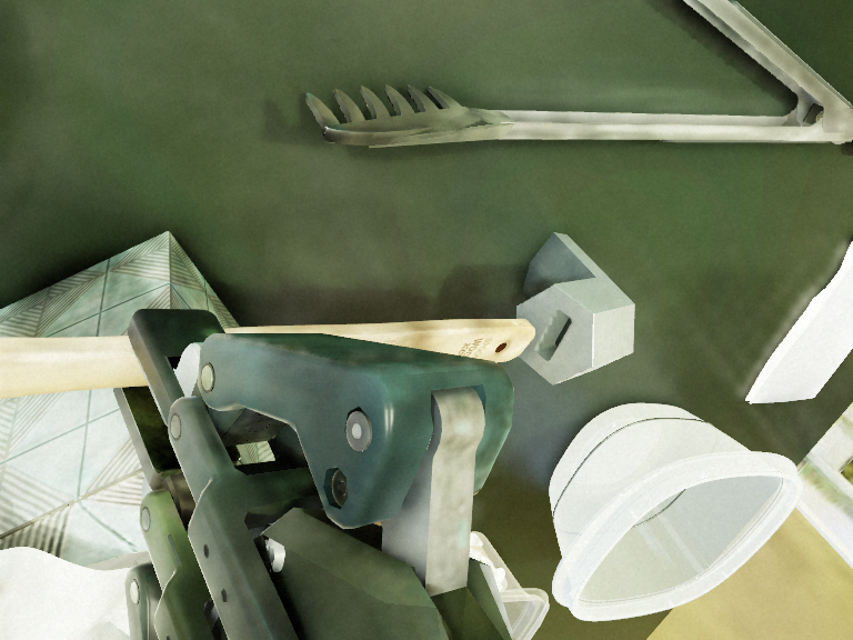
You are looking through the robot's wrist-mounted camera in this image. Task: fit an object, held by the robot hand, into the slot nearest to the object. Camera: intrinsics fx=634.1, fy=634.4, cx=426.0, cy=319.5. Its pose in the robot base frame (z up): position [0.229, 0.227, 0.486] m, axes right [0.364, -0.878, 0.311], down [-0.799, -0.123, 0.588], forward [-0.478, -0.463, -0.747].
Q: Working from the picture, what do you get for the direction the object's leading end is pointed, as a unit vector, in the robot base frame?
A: [-0.08, -0.94, -0.34]
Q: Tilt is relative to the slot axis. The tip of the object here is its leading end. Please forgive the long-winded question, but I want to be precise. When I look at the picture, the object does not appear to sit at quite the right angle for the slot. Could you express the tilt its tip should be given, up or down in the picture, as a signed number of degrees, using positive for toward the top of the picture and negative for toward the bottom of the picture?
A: +6°
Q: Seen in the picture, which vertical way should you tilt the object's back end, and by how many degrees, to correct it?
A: Down, 6°
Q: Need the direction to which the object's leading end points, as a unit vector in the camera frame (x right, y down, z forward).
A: [0.69, -0.02, 0.72]
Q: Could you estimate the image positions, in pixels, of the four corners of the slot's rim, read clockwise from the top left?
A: [556, 307], [573, 320], [548, 362], [533, 350]
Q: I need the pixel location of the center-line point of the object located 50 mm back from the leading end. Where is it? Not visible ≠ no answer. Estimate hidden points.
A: [451, 344]
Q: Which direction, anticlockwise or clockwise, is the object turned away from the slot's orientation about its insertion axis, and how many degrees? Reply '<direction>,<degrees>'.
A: clockwise,8
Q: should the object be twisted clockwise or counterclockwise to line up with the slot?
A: counterclockwise
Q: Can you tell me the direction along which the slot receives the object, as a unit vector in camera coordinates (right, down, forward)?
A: [0.68, -0.12, 0.72]
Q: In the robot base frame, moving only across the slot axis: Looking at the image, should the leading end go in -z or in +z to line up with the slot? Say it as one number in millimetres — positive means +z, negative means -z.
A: 9
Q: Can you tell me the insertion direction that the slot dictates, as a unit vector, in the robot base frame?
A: [0.00, -0.92, -0.40]
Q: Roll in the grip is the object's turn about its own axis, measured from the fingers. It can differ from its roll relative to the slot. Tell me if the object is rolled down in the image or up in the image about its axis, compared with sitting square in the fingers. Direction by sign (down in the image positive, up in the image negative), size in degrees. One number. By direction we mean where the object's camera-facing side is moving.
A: 7
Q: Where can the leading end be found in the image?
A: [524, 339]
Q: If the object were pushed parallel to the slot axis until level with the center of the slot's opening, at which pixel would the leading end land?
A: [527, 338]
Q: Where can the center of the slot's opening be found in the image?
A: [552, 335]
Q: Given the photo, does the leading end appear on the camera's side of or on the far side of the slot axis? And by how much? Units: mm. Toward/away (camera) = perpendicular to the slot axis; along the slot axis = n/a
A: Far side, 13 mm
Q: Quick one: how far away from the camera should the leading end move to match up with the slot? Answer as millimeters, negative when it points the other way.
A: -13
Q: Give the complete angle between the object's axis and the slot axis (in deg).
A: 6°
